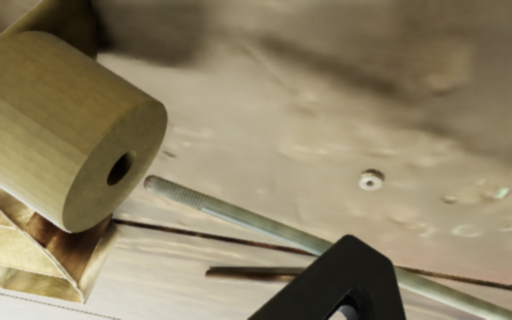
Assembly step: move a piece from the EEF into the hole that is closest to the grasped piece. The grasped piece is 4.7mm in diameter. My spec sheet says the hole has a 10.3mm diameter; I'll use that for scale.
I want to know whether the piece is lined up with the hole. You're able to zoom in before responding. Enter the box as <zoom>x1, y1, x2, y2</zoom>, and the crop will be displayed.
<zoom>90, 110, 220, 240</zoom>
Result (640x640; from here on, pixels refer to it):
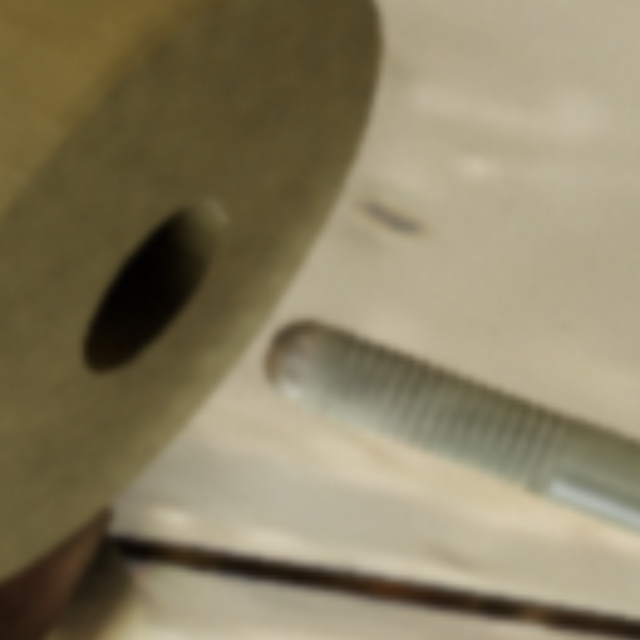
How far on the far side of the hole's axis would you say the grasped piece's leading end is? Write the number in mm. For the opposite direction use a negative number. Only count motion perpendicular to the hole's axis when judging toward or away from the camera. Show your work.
Leading end at [271, 348], hole at [156, 286]
Gap along the axis ≈ 5.5 mm
Pushed straight in, it lands at [184, 292]
Its miss has a component of 26.7 px away from the camera
Scale that way ≈ 6.92 px/mm
Offset = 26.7 / 6.92 = 3.9 mm
So: 3.9
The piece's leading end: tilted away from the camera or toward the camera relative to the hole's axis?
toward
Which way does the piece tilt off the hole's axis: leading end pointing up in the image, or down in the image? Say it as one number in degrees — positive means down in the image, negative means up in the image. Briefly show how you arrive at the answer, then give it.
Leading end at [271, 348]
10 mm back along its center line: [453, 417]
If it were straight, that would be at [430, 453]
The difference has a component of 42.3 px up in the image
At about 19.64 px/mm, that's 42.3 / 19.64 = 2.2 mm
Its back end leans asin(2.2 / 10) = 13° that way, so its leading end points down in the image
So: 13
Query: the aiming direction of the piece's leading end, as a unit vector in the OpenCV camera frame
[-0.92, -0.37, -0.10]
